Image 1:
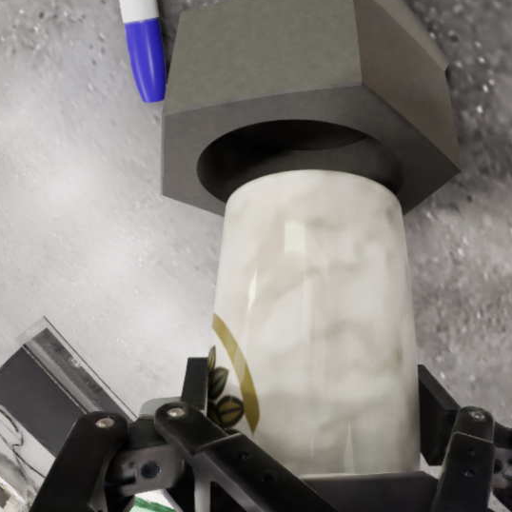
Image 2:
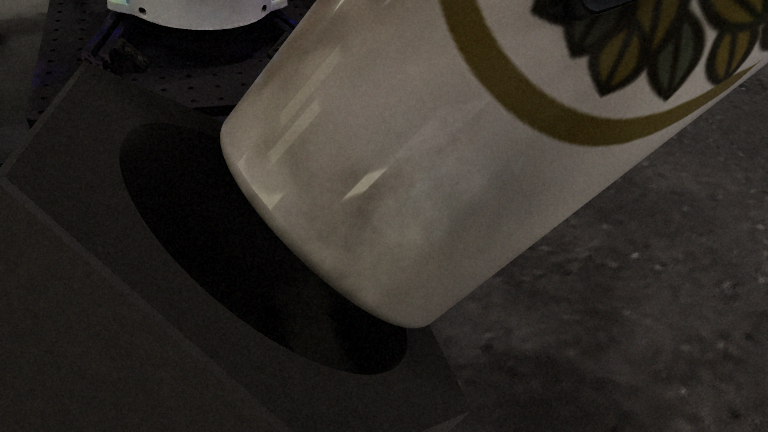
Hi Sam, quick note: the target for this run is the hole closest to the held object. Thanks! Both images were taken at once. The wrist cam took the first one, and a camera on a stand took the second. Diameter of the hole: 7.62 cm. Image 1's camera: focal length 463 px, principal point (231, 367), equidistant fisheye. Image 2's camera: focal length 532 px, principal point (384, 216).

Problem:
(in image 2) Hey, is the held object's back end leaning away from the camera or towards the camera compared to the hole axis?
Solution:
away

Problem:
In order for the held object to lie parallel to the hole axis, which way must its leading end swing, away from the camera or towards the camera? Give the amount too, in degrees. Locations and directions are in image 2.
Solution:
away, 2°

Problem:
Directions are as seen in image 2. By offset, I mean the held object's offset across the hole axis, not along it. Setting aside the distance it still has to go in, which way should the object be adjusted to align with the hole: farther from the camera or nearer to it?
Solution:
Nearer

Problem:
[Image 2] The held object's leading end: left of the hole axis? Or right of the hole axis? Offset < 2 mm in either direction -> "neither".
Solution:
right

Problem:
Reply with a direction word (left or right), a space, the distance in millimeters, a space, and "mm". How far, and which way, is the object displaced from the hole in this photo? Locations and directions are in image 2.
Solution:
right 6 mm

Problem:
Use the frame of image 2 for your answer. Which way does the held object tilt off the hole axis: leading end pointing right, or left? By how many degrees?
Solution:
left, 3°
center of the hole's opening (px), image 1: (300, 179)
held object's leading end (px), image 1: (313, 204)
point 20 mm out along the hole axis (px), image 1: (299, 228)
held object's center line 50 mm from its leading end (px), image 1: (313, 335)
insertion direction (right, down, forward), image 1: [0.07, -0.99, 0.09]
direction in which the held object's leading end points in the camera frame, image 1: [0.03, -1.00, 0.03]
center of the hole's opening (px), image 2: (282, 237)
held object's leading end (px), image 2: (327, 225)
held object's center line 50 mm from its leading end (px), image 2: (482, 70)
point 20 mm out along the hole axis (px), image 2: (339, 172)
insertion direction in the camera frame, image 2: [-0.66, 0.72, 0.22]
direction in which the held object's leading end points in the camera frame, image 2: [-0.70, 0.69, 0.18]
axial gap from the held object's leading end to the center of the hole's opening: 7 mm
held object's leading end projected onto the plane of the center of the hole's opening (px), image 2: (308, 246)
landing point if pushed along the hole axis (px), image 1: (313, 188)
